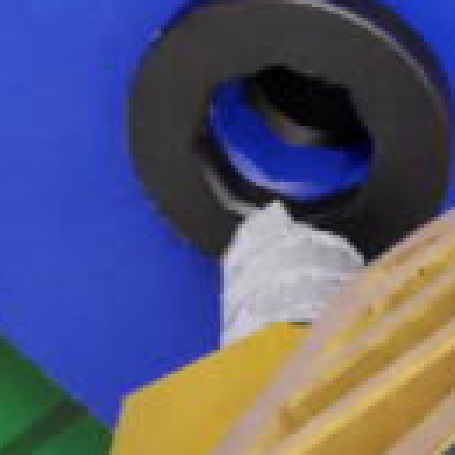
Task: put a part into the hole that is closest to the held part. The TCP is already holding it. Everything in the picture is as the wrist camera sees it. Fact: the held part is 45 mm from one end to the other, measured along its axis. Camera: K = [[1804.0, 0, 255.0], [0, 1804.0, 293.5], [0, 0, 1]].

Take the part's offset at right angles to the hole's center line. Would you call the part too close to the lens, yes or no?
No

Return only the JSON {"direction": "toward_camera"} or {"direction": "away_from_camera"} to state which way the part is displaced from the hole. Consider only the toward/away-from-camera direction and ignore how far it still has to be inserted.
{"direction": "away_from_camera"}

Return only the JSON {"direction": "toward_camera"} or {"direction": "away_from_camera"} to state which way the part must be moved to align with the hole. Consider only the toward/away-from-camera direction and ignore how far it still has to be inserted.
{"direction": "toward_camera"}

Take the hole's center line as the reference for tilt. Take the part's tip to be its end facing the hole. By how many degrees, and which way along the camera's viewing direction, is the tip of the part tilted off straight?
8° away from the camera

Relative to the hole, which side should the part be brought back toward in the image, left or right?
Left

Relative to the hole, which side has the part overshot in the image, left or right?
Right

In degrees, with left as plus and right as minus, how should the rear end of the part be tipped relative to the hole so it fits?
+12°

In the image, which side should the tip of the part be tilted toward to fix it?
Right

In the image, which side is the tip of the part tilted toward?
Left
